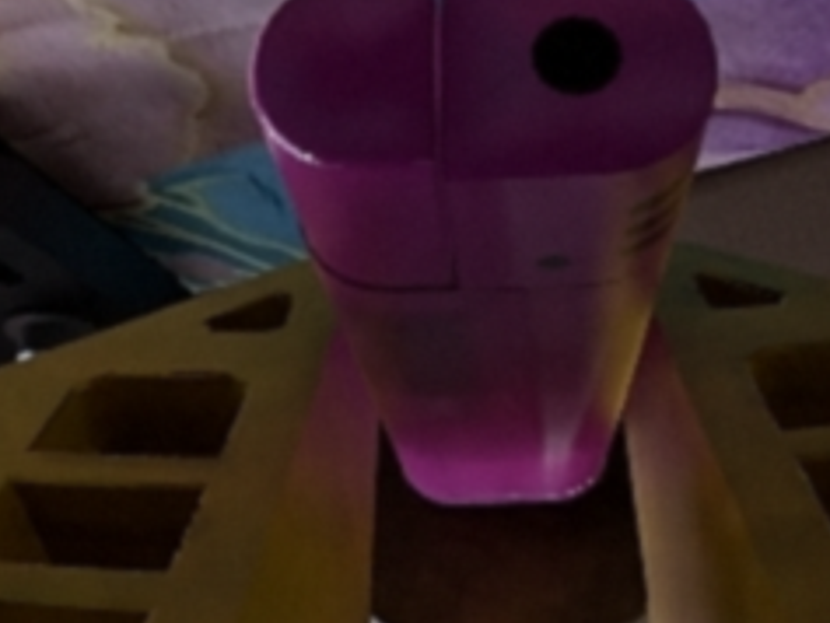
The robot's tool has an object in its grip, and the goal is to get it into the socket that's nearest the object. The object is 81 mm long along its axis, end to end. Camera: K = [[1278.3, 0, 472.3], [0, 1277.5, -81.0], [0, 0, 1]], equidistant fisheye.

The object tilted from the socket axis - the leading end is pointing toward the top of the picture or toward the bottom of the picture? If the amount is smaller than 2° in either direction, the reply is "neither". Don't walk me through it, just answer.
Up
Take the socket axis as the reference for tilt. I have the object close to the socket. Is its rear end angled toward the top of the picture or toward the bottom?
Bottom
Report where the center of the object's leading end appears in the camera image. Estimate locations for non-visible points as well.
[503, 453]
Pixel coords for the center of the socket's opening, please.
[504, 457]
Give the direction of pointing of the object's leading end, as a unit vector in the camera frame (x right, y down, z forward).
[0.03, 0.58, 0.81]
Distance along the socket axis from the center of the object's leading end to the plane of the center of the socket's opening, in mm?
Hard to tell from nearly end-on: probably 0 to 5 mm. A side view would help.
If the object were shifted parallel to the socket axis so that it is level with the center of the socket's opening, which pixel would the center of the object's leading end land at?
[504, 461]
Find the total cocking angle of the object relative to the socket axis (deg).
3
